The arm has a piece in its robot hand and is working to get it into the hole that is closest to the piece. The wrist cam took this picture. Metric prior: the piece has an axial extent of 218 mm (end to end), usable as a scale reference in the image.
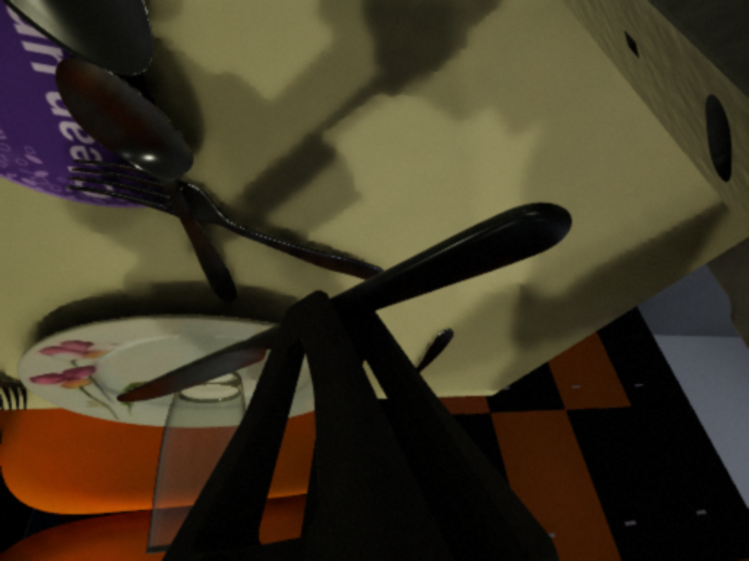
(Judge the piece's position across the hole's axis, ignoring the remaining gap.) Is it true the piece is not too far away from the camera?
No
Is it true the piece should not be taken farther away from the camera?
Yes
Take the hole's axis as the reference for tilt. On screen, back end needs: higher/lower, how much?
Lower, 5°
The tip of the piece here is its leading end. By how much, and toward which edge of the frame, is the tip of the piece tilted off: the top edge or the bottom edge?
5° toward the bottom edge
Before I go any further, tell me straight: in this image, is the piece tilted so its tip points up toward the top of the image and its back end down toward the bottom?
No
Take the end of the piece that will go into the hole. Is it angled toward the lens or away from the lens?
Toward the lens
